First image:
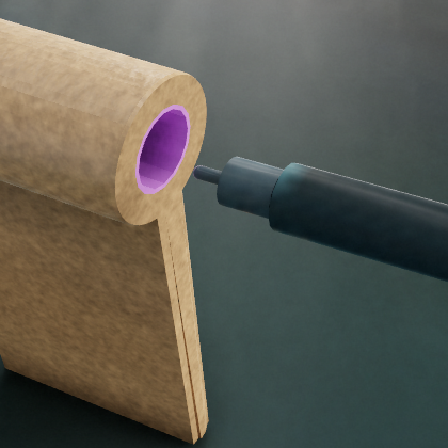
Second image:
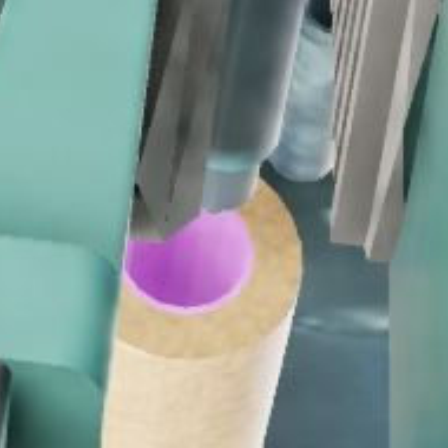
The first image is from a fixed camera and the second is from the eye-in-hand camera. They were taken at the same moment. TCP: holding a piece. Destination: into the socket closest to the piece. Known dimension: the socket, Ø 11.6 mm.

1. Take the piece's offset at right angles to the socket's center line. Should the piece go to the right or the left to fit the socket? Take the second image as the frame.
It should go to the left.

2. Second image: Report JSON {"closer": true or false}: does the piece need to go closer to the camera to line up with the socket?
{"closer": true}

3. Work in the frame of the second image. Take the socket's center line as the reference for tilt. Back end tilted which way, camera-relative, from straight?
Toward the camera.

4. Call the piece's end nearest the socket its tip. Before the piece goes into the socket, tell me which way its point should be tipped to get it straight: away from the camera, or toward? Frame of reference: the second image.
Toward
